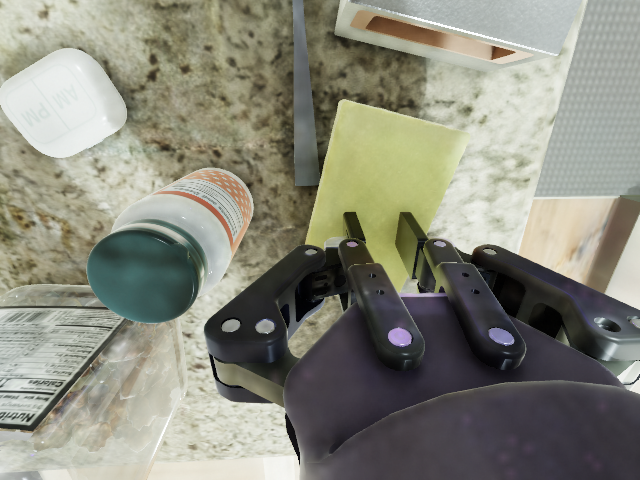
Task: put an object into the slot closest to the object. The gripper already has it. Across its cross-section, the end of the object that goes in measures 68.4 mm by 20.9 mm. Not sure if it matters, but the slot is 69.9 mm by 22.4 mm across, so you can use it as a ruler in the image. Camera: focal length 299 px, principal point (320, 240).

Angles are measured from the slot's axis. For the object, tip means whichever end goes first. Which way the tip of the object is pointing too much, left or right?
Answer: It points too much to the right.
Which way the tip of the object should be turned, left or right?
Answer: It should be turned to the left.
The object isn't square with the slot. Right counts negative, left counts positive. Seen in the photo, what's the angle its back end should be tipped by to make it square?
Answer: -4°
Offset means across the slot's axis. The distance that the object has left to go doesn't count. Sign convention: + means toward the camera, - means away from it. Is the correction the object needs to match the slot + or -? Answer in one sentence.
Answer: The correction is -.
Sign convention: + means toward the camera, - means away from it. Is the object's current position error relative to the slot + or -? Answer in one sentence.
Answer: The error is +.
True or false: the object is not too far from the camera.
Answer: True
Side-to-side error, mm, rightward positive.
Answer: -5.7 mm
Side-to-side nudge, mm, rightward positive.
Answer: 5.7 mm
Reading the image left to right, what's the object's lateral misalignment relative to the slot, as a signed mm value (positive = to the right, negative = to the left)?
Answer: -5.7 mm
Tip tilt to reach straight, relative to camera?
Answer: 5° away from the camera.
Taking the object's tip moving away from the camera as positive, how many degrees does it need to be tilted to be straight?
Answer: 5°
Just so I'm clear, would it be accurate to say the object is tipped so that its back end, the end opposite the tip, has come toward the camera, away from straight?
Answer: No
